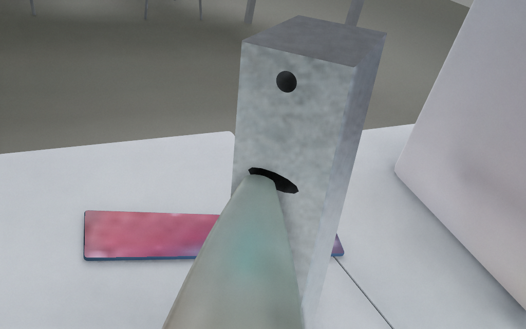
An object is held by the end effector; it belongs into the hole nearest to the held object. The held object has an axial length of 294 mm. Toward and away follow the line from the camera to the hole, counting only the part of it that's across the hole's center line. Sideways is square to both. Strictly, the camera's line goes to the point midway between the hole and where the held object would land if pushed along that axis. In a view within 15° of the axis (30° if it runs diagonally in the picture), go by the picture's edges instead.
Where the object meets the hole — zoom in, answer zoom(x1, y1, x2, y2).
zoom(80, 19, 390, 329)
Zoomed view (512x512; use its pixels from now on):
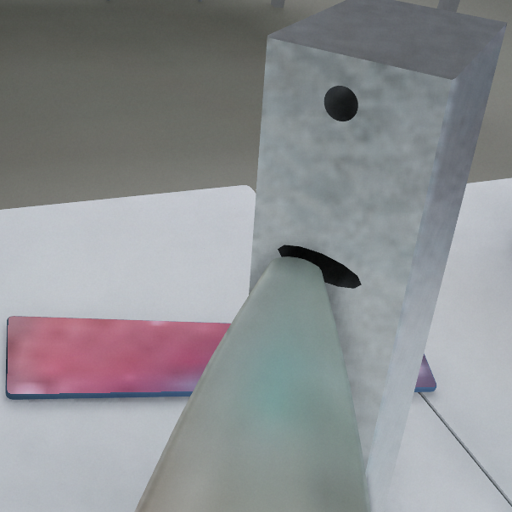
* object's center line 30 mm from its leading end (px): [271, 424]
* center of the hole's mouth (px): [318, 266]
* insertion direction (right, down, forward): [0.42, -0.44, 0.79]
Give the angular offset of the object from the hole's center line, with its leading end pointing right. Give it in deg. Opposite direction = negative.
-18
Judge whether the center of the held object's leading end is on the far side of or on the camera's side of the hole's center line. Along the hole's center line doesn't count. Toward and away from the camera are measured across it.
camera's side
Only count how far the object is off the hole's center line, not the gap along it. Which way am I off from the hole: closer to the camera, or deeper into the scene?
Closer to the camera.
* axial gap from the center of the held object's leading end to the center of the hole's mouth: 3.6 mm
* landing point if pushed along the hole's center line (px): [307, 249]
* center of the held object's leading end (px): [296, 261]
